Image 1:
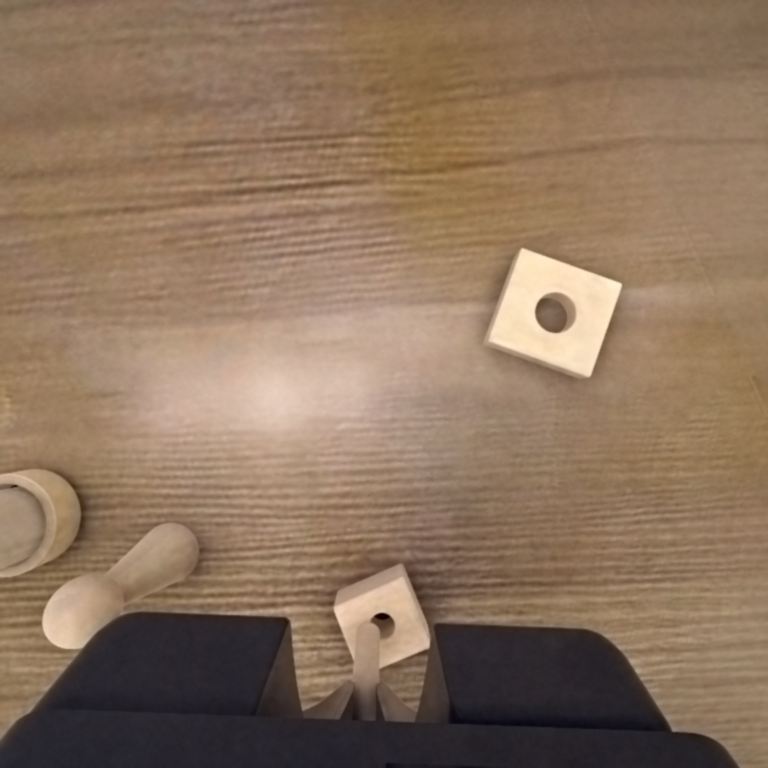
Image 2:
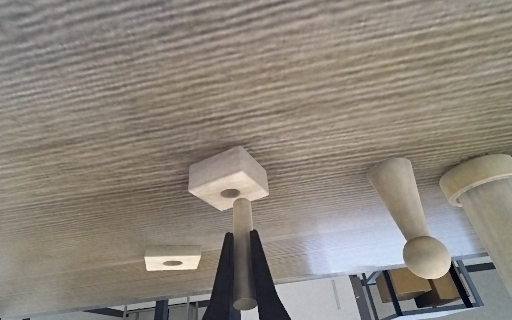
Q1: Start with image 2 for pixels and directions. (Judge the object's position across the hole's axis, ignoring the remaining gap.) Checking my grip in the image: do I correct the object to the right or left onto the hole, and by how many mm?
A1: Left, 5.3 mm

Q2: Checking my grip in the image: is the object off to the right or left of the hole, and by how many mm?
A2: Right, 5.3 mm

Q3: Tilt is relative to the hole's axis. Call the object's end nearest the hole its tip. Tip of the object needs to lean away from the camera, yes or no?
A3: No
